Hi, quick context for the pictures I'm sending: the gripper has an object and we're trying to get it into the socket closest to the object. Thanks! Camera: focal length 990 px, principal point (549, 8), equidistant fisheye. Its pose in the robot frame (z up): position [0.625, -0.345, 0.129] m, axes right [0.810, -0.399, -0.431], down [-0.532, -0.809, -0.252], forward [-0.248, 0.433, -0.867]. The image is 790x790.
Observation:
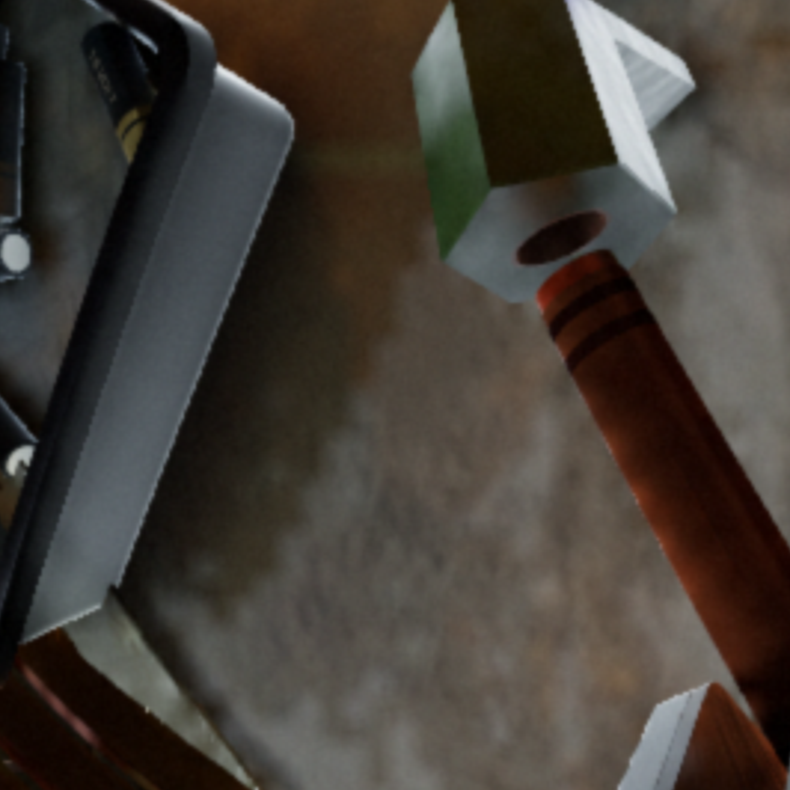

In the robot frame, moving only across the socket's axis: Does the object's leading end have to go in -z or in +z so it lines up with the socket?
+z
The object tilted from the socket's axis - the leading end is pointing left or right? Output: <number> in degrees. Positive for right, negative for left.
-12
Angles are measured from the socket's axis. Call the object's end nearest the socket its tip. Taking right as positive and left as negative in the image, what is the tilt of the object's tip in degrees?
-12°
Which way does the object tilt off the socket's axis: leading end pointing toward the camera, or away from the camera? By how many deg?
toward, 3°
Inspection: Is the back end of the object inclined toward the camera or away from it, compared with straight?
The back end is inclined 3° away from the camera.
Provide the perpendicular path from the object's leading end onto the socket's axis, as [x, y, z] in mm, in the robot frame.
[0.4, 0.6, 1.5]
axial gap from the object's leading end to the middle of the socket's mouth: 4 mm
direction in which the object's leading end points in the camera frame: [-0.40, -0.63, 0.67]
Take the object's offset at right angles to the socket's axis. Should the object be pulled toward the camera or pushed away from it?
pulled
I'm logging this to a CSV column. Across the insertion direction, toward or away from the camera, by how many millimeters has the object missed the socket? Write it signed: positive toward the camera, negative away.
-2
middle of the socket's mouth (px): (560, 239)
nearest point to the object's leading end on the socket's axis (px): (568, 267)
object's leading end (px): (572, 273)
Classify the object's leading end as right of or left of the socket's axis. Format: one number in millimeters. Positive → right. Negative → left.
0
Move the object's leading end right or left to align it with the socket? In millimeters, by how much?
0 mm
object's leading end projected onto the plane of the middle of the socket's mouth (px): (564, 245)
